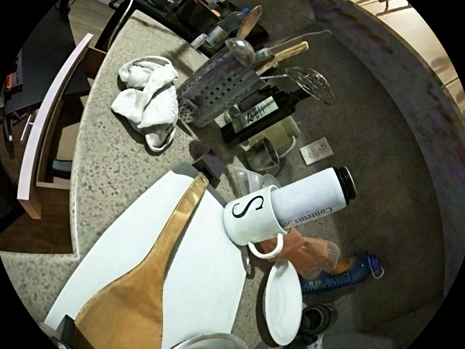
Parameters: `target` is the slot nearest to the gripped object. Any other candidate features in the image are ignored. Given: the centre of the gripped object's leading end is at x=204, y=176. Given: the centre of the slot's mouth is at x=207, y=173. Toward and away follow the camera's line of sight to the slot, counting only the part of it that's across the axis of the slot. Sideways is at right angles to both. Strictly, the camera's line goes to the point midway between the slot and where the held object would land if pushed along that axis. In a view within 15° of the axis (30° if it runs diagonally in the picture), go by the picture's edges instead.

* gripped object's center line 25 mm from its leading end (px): x=200, y=182
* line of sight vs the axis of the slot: 38°
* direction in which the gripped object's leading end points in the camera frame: [0.07, -0.36, 0.93]
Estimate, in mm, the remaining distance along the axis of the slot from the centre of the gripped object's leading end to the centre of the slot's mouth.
Can't tell exactly at this size: roughly 0 to 24 mm. A closer look would help.
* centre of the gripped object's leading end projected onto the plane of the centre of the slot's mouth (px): x=206, y=173
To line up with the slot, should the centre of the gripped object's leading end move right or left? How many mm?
1.3 mm right
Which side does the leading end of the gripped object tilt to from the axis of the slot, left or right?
left
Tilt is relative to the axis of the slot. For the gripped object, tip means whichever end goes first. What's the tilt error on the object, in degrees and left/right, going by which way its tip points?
3° left
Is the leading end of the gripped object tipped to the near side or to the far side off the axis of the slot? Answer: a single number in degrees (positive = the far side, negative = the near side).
+15
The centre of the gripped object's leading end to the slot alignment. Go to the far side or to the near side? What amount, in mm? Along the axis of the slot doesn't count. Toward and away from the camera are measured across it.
Unclear from this view: somewhere between 6.0 mm to the near side and 4.0 mm to the far side. A closer look or another angle would help.
